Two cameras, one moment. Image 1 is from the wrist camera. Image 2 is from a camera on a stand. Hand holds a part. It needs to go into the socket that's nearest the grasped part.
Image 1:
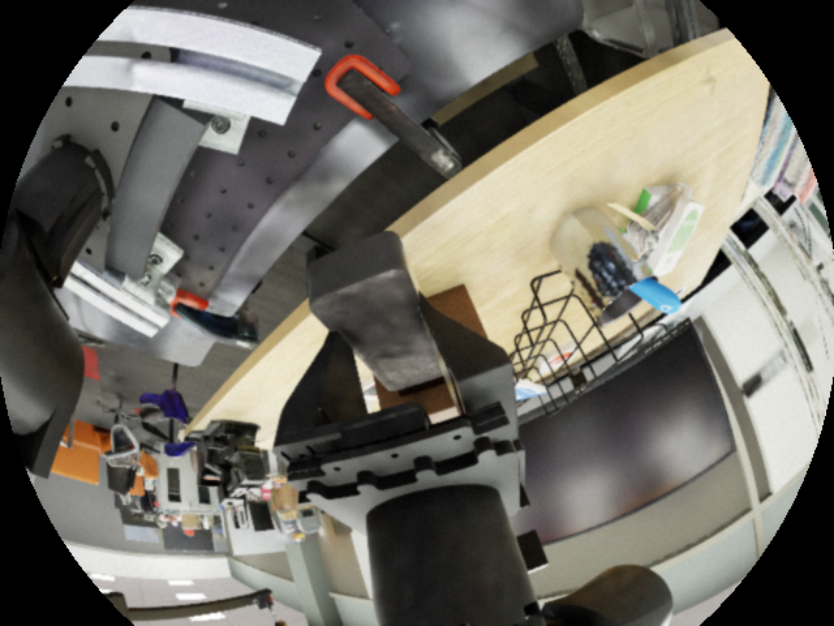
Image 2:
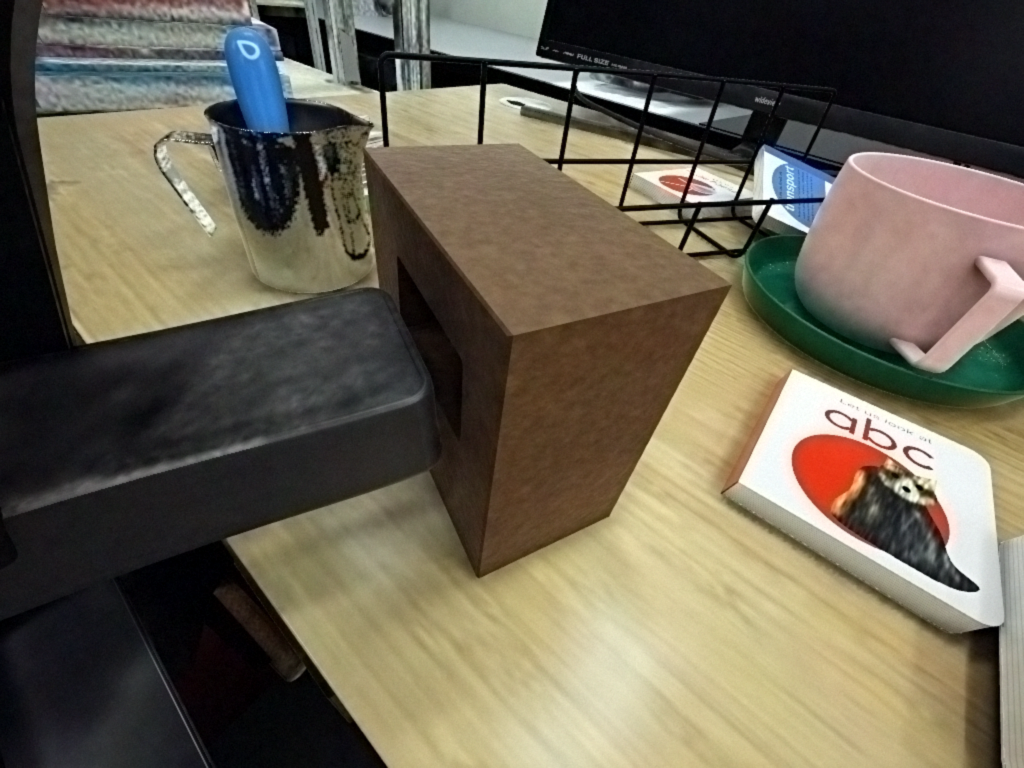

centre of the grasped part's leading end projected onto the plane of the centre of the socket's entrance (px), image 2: [433, 364]
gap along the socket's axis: 4.6 mm
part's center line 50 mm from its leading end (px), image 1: [398, 339]
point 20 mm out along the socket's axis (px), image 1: [420, 363]
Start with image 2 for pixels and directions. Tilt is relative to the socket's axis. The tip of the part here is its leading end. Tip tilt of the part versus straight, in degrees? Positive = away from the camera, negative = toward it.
-3.9°
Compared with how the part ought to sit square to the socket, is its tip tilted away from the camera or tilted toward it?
Toward it
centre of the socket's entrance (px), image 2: [425, 342]
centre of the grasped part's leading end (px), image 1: [416, 367]
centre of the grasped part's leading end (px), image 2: [418, 368]
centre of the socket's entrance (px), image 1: [426, 370]
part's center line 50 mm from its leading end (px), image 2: [224, 419]
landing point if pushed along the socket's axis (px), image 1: [418, 369]
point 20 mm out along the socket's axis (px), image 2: [357, 358]
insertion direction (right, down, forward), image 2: [0.88, -0.25, 0.40]
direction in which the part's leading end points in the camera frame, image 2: [0.90, -0.27, 0.34]
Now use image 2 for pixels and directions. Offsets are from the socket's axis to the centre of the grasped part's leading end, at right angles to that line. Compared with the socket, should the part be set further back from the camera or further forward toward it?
Further back
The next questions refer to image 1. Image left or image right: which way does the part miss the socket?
Image left
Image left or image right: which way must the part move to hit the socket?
Image right
